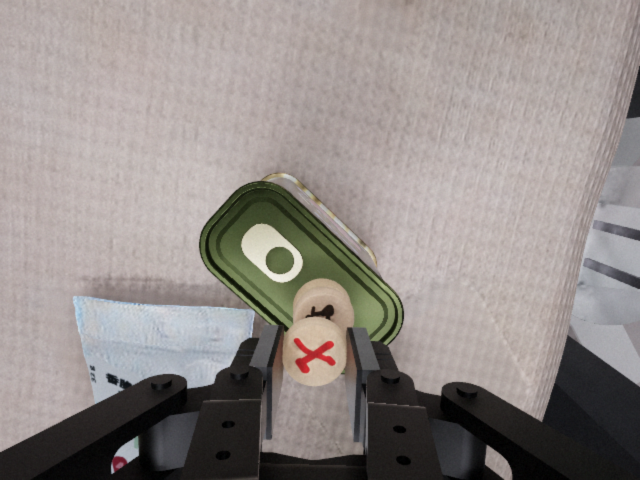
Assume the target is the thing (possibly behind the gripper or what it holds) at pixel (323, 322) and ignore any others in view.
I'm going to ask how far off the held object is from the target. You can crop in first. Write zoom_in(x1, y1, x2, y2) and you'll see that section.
zoom_in(250, 270, 390, 410)
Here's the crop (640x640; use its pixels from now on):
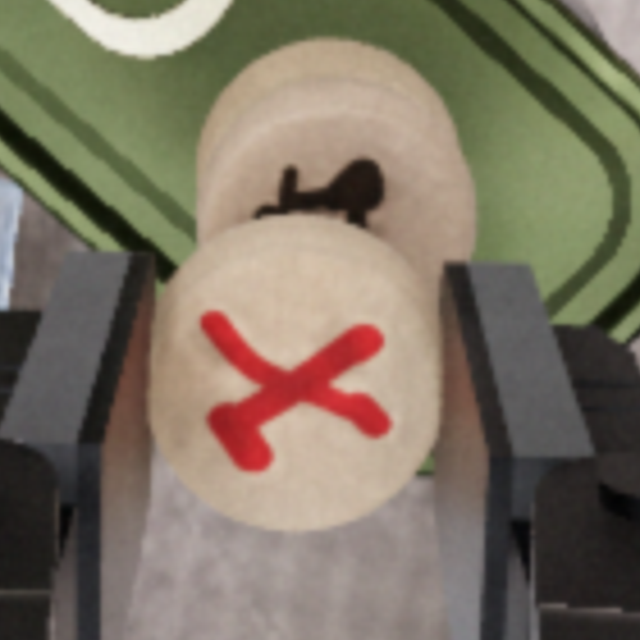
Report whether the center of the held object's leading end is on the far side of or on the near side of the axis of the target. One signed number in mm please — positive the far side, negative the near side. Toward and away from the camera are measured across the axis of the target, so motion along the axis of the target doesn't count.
6.2
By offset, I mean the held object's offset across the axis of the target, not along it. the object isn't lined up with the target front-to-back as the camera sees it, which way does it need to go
forward, toward the camera
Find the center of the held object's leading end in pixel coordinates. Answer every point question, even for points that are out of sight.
[296, 345]
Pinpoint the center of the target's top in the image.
[337, 239]
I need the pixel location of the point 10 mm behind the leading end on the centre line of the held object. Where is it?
[294, 395]
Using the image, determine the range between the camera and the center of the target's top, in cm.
17.1 cm
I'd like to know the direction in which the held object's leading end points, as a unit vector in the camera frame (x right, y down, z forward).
[0.00, -0.15, 0.99]
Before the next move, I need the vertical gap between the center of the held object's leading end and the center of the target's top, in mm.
7.7 mm
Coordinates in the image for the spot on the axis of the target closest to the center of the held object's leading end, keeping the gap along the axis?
[338, 274]
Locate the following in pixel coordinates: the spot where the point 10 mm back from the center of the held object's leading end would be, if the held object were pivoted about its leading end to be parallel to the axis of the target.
[295, 401]
